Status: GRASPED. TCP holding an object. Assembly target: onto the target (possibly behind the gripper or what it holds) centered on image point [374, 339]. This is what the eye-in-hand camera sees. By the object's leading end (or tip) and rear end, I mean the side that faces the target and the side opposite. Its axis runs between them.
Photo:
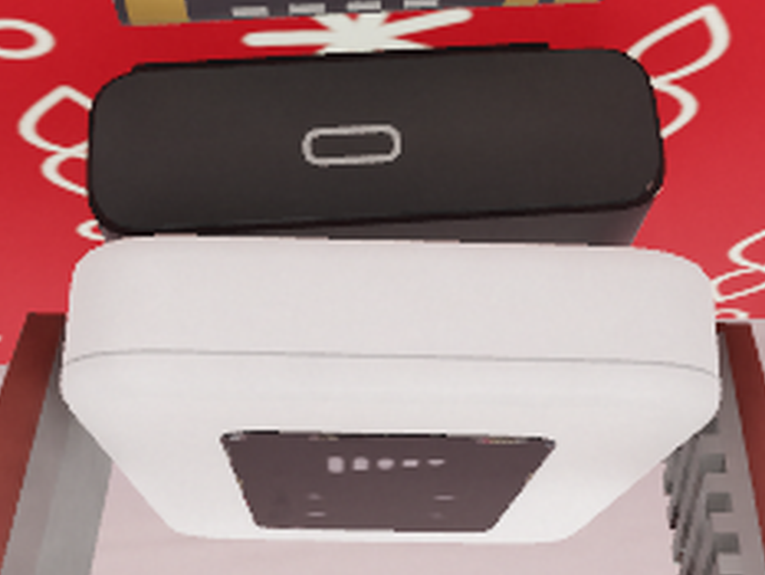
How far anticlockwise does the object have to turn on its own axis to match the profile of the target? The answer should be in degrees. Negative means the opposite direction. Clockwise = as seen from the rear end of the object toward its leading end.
1
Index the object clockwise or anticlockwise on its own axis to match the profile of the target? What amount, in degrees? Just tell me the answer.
anticlockwise, 1 degree
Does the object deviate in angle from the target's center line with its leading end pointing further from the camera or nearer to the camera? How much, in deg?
nearer, 1 degree
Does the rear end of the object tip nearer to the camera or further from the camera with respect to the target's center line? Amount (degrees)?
further, 1 degree
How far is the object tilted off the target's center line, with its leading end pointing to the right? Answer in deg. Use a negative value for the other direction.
4
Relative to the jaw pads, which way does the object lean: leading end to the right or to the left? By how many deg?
0 degrees
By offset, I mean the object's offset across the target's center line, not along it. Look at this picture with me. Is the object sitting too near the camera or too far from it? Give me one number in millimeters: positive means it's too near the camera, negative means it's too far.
+3.4 mm
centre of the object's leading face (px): (382, 368)
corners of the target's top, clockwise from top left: (100, 235), (651, 208), (548, 405), (192, 425)
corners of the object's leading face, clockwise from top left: (58, 225), (733, 242), (565, 449), (178, 442)
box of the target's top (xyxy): [100, 208, 651, 425]
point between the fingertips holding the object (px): (388, 381)
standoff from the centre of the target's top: 4.6 mm
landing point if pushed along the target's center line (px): (380, 330)
